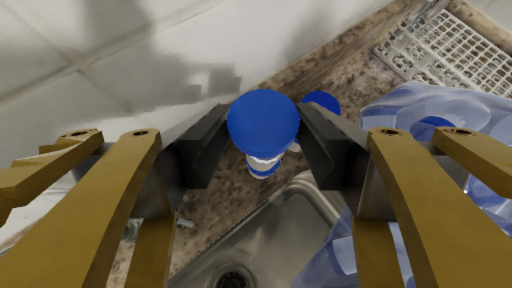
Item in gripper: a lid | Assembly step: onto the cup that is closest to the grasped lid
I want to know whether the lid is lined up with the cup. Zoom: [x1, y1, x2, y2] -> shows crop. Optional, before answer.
[200, 70, 350, 220]
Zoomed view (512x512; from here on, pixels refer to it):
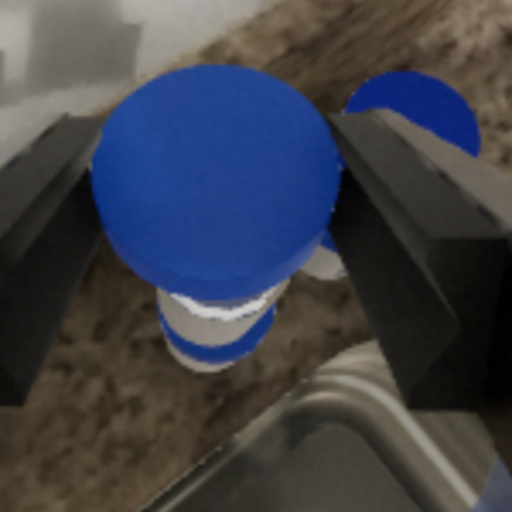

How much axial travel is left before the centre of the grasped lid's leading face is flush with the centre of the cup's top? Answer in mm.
Hard to tell at this size: roughly 55 to 76 mm. A closer look would settle it.

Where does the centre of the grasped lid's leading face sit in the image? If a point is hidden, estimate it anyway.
(214, 190)

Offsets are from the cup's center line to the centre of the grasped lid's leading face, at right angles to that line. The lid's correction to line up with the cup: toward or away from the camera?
Away

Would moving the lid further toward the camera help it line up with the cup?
No

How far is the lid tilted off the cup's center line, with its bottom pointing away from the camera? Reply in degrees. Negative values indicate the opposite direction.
-4

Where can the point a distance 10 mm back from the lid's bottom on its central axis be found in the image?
(214, 163)

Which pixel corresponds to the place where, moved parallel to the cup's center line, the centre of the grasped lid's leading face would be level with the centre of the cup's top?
(195, 287)

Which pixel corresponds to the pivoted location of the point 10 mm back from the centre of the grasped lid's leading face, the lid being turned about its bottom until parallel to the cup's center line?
(218, 168)

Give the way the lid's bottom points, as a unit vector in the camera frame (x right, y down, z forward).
[0.03, 0.40, 0.92]

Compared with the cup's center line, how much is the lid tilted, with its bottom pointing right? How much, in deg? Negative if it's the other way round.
+6

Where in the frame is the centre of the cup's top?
(222, 251)

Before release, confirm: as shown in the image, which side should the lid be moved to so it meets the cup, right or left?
Right

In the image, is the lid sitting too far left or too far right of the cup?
Left

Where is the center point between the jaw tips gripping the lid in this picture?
(215, 163)
